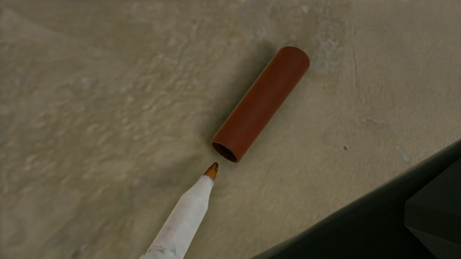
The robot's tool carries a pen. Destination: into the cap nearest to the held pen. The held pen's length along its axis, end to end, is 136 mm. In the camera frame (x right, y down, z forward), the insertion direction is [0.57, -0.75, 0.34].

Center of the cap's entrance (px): (224, 152)
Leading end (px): (216, 163)
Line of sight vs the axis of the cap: 73°
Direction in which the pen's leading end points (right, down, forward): [0.36, -0.62, 0.70]
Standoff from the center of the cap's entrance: 4 mm
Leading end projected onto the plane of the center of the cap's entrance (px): (223, 153)
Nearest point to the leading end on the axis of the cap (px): (217, 161)
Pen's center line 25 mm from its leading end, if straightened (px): (164, 232)

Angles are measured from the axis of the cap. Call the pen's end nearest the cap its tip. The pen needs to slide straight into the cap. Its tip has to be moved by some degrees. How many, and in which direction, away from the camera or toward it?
24 degrees, toward the camera.

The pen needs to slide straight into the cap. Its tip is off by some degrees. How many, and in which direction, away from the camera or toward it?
24 degrees, away from the camera.

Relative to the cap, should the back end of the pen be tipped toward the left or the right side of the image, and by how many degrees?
Toward the left side, 6 degrees

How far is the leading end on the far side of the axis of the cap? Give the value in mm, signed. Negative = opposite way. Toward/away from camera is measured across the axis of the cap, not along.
2
